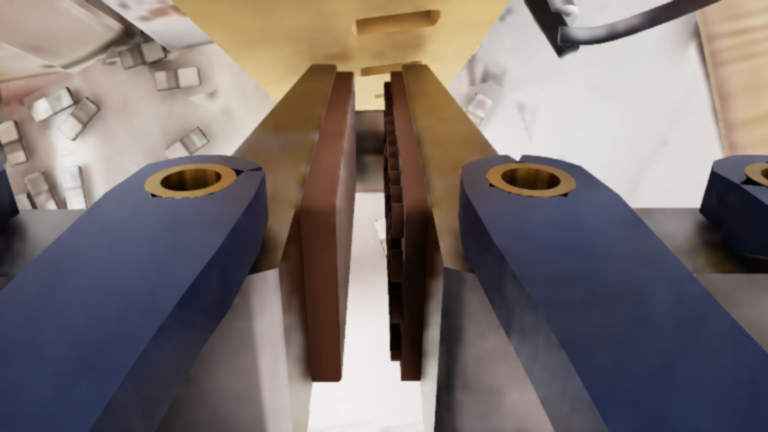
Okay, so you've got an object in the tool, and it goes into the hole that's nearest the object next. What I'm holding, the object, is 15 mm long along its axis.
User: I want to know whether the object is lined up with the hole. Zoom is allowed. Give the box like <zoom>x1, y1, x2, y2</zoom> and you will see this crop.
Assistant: <zoom>250, 20, 460, 230</zoom>
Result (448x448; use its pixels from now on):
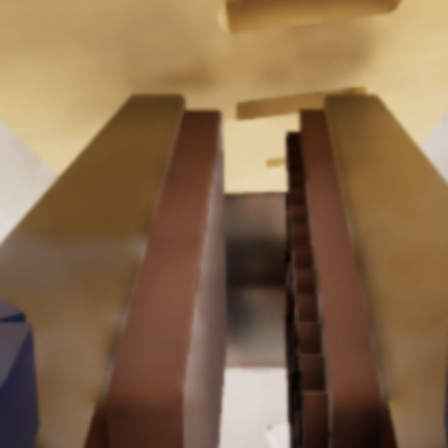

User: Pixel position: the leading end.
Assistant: (252,194)

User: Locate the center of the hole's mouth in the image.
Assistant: (298,104)

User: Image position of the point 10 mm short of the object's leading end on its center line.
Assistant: (255,308)

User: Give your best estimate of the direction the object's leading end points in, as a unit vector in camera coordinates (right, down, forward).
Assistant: [-0.03, -1.00, 0.03]

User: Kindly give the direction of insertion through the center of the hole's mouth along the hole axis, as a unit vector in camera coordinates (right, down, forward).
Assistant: [-0.13, -0.99, -0.04]

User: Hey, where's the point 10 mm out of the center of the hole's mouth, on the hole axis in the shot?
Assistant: (312,215)

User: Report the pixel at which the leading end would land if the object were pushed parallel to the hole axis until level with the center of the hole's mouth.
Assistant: (240,102)

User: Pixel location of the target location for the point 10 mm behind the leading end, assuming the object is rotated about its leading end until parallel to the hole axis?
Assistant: (267,308)

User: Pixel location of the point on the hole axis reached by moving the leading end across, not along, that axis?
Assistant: (309,192)

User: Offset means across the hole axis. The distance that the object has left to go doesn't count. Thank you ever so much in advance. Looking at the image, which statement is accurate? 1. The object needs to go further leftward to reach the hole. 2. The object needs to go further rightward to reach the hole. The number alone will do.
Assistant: 2

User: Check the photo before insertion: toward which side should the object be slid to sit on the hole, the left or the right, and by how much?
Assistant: The right, 5.0 mm

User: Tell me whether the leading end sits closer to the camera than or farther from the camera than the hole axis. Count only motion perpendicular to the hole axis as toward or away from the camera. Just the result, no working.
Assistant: Closer

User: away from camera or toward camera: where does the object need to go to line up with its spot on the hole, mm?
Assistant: away from camera, 3.7 mm
